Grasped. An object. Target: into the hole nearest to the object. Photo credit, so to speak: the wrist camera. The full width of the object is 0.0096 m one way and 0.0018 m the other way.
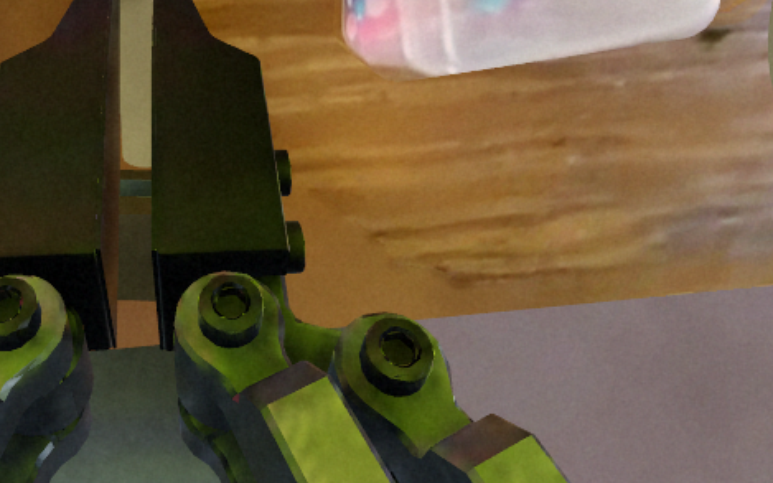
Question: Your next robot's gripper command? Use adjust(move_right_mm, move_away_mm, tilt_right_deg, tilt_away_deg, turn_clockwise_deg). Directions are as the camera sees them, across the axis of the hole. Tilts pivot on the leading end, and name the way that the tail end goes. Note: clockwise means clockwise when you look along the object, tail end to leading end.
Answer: adjust(-4.5, -2.8, 0, -5, 9)
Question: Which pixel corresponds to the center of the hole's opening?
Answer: (126, 187)
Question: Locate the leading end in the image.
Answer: (147, 164)
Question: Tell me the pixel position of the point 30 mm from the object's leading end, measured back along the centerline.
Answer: (140, 42)
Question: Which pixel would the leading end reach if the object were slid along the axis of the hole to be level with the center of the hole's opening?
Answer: (148, 174)
